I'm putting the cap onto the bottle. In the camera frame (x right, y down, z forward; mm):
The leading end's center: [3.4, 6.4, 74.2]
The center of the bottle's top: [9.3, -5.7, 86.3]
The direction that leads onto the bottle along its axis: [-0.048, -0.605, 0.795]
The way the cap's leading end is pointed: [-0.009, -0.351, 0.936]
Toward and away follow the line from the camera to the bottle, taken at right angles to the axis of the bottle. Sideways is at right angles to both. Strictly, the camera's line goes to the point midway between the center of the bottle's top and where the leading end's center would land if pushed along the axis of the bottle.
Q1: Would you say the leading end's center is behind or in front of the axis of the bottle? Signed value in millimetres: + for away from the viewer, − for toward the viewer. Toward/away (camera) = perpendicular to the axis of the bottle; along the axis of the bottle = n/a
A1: 1.0
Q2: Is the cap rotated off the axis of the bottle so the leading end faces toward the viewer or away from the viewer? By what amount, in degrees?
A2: away, 17 deg
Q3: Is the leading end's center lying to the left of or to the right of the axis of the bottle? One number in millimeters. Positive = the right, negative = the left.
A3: -7.1
